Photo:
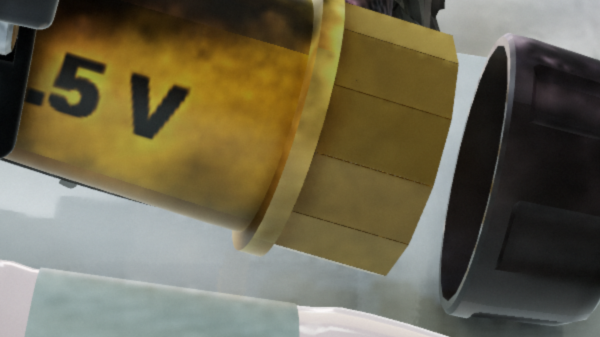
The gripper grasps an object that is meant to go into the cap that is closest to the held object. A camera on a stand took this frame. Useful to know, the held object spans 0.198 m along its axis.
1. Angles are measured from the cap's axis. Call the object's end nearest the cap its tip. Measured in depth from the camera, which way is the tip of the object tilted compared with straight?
Away from the camera
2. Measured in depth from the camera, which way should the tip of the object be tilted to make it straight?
Toward the camera
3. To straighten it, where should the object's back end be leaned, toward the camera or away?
It should be leaned away from the camera.
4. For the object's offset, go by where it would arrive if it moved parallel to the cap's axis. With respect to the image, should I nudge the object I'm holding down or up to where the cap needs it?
down
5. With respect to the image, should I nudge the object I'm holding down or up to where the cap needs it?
down
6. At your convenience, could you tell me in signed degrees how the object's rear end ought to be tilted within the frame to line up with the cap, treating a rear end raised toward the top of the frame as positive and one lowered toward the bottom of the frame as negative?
-4°
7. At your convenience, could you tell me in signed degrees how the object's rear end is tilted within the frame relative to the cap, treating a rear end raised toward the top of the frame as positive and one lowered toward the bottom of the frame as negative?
+4°
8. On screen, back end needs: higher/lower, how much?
Lower, 4°
